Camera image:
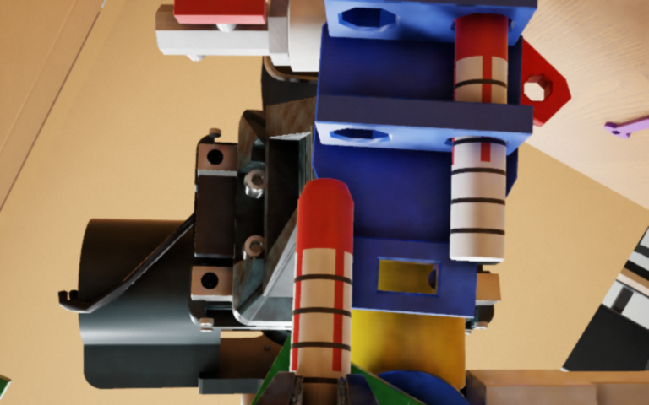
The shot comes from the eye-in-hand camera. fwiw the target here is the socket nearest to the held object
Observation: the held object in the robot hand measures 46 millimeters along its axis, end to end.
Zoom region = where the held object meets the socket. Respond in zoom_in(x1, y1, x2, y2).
zoom_in(140, 0, 470, 330)
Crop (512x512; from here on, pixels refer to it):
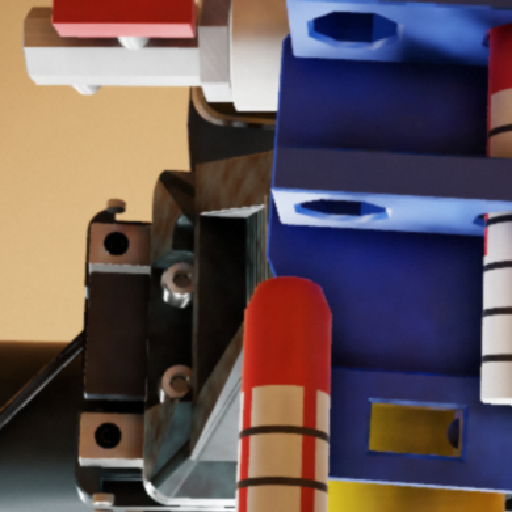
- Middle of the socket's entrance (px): (342, 210)
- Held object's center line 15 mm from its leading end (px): (284, 426)
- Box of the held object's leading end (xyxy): [252, 273, 326, 300]
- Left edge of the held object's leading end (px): (252, 285)
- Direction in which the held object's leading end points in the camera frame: [0.03, -0.94, 0.34]
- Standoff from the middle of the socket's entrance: 9.8 mm
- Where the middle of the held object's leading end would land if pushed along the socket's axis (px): (294, 195)

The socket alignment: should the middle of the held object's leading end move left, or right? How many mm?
5.3 mm right

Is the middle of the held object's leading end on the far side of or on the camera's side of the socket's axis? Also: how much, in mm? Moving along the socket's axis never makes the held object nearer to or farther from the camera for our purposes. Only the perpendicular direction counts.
6.2 mm to the camera's side

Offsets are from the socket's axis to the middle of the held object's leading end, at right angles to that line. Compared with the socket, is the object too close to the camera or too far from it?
Too close

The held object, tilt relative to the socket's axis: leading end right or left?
Left

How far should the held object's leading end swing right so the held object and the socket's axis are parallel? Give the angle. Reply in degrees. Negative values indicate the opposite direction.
2

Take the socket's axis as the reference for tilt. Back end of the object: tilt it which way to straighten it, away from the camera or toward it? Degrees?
Away from the camera, 13°

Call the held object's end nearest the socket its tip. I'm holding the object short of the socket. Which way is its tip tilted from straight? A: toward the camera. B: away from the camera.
B
